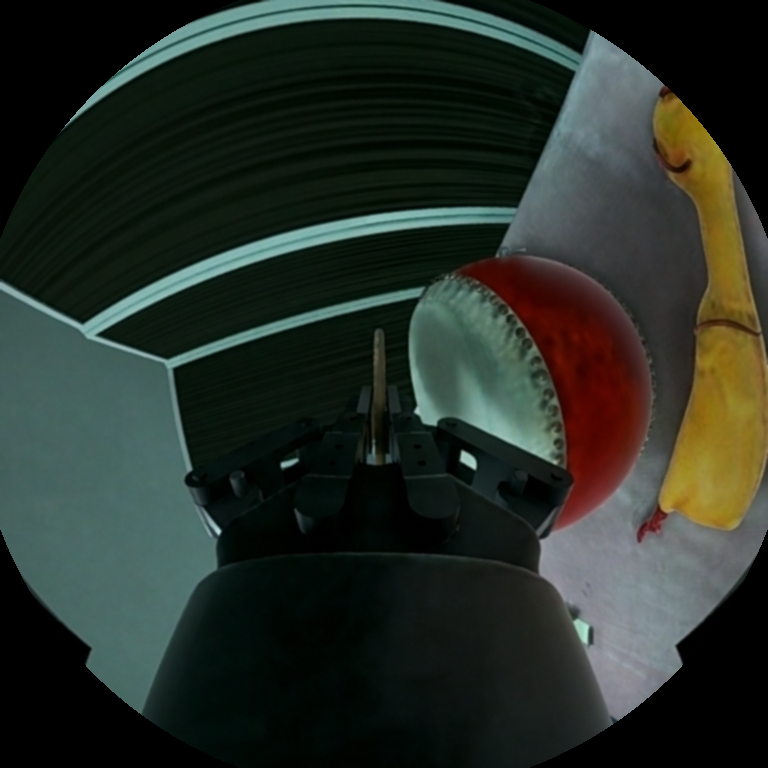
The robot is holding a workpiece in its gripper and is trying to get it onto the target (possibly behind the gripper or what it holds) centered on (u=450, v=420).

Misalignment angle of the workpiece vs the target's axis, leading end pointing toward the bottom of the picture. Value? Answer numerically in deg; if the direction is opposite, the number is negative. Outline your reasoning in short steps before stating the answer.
Leading end at [383, 438]
10 mm back along its center line: [369, 438]
If it were straight, that would be at [370, 442]
The difference has a component of 3.9 px toward the top of the picture
At about 1.36 px/mm, that's 3.9 / 1.36 = 2.9 mm
Its back end leans asin(2.9 / 10) = 17° that way, so its leading end points toward the bottom of the picture
Final answer: 17
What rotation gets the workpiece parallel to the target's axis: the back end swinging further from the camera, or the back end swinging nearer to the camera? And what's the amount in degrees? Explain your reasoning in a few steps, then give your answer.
If it were straight, the workpiece would be seen about 85° from end-on
It's seen about 89° from end-on
Its back end leans 89 - 85 = 4° further from the camera, so its leading end points nearer to the camera
Final answer: 4° nearer
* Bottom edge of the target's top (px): [482, 529]
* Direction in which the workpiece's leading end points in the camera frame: [1.00, -0.01, 0.02]
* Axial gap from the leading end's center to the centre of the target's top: 54.2 mm
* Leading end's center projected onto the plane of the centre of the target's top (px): [450, 416]
